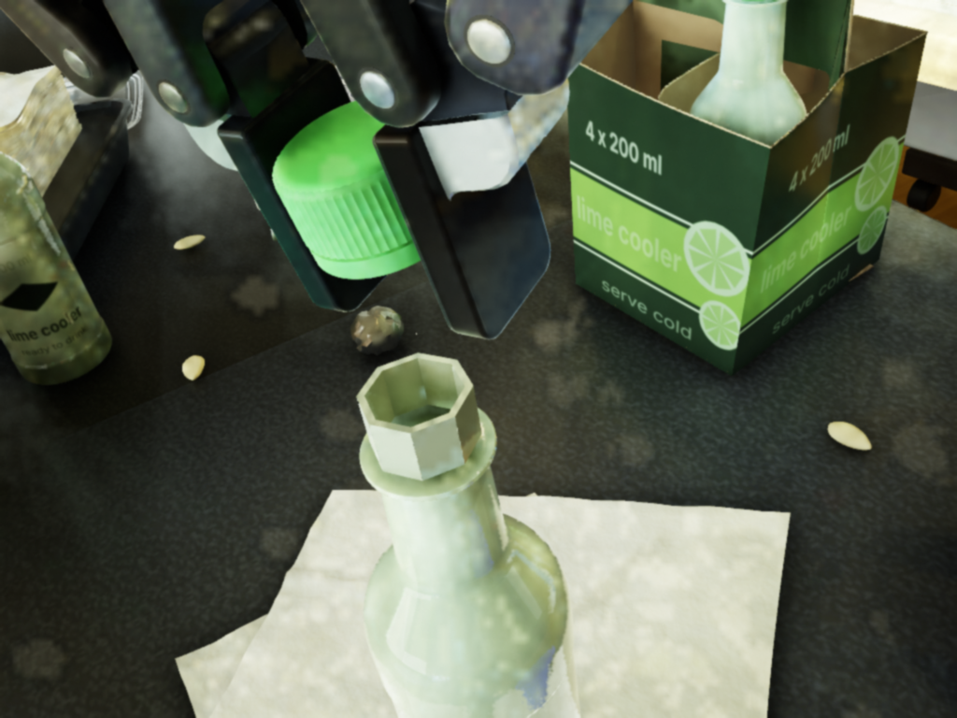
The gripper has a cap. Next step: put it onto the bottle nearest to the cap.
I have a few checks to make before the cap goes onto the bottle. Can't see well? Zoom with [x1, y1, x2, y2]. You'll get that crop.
[210, 110, 620, 520]
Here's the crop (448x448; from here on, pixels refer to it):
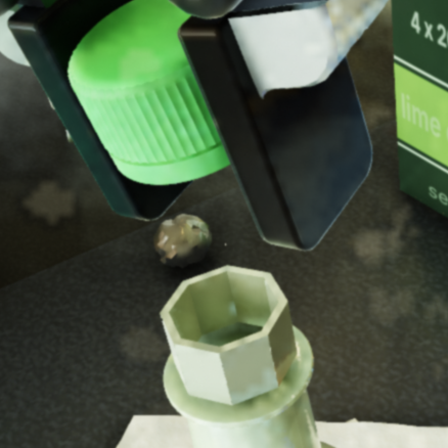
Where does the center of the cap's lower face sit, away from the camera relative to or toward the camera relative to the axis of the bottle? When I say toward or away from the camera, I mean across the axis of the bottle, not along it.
Away
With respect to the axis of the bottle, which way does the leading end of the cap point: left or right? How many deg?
Right, 12°
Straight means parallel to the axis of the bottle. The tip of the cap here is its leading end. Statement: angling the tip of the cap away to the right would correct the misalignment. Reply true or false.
false
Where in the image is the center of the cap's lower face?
[198, 124]
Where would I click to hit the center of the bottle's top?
[222, 306]
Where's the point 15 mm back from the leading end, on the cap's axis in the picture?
[156, 34]
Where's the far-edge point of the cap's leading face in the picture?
[188, 80]
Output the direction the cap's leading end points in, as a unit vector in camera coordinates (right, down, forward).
[0.31, 0.69, 0.65]
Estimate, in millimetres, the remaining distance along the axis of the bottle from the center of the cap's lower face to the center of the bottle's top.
33.8 mm
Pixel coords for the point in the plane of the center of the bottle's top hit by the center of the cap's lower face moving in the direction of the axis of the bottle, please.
[236, 299]
